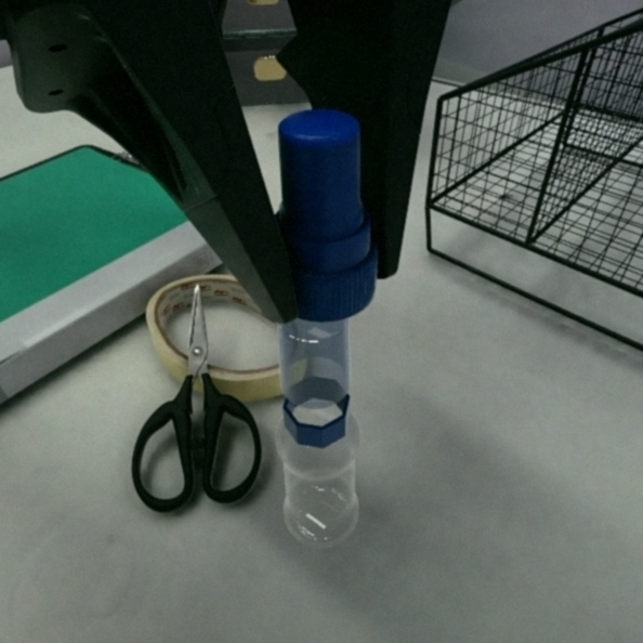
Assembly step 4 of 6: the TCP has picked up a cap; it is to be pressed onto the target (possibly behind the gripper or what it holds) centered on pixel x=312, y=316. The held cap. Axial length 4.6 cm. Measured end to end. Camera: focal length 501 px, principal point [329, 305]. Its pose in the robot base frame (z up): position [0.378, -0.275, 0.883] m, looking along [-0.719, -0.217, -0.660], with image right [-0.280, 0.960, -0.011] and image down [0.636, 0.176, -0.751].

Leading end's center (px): [323, 288]
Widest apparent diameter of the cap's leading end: 103 px
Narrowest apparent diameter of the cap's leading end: 64 px
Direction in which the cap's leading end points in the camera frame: [0.02, 0.76, 0.65]
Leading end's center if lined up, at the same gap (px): [311, 287]
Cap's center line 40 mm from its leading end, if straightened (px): [320, 146]
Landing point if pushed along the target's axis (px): [324, 317]
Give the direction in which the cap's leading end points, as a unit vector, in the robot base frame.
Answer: [0.01, 0.01, -1.00]
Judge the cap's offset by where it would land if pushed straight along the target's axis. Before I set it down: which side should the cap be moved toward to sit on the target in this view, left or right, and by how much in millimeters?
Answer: Left, 3.3 millimeters
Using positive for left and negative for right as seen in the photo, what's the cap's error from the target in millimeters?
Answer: -3.3 mm
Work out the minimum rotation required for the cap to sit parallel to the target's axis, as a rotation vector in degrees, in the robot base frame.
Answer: [0, 1, 0]
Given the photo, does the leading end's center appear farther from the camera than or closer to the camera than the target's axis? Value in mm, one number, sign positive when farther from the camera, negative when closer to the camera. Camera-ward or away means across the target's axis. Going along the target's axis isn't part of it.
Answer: -0.4
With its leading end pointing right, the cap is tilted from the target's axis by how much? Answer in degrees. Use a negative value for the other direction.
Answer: 0
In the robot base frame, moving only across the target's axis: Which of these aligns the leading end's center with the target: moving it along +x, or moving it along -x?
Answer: +x
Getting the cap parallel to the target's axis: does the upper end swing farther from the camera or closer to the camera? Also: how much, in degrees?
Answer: Closer, 1 degree
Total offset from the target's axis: 3.3 mm
